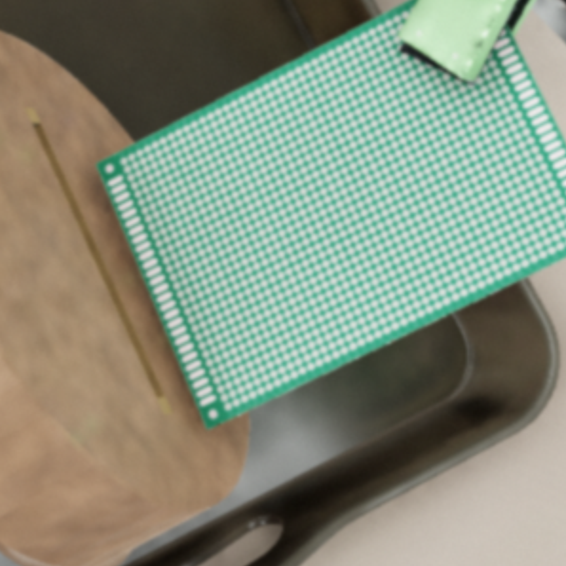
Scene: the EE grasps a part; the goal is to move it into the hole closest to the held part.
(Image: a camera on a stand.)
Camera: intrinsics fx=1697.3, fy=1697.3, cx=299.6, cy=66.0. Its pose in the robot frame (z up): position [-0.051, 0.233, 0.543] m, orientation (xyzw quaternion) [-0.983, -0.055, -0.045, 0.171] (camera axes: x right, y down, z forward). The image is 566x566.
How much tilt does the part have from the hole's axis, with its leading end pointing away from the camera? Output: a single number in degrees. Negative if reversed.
-5

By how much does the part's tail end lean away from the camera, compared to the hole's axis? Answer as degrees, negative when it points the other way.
5

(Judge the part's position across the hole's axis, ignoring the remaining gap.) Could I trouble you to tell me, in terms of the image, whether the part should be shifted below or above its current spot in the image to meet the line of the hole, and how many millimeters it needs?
Above, 16 mm

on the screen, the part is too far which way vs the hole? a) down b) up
a

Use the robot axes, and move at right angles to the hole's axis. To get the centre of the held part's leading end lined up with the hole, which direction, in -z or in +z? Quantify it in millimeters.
+z, 12 mm

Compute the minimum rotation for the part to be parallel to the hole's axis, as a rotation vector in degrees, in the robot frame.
[2, -5, 2]

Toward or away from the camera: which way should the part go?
Toward the camera

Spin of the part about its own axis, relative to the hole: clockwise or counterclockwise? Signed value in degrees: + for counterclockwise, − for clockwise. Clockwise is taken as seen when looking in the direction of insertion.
0

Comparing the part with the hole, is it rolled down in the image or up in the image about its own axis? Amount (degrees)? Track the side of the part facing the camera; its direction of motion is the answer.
0 degrees

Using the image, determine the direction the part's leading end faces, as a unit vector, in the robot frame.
[-0.79, -0.44, -0.42]

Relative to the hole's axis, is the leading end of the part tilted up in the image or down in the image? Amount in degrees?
Up, 3 degrees

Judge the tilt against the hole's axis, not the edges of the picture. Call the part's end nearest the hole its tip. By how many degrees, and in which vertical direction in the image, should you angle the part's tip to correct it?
3° down
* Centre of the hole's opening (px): [97, 257]
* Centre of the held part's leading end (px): [150, 294]
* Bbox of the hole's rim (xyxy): [31, 122, 165, 398]
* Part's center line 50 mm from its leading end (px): [309, 214]
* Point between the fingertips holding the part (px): [442, 62]
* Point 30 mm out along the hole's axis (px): [186, 203]
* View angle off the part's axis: 72 degrees
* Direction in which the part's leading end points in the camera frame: [-0.87, 0.45, 0.18]
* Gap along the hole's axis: 4 mm
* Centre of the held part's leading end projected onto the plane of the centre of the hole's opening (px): [139, 300]
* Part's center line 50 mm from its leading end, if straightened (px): [301, 207]
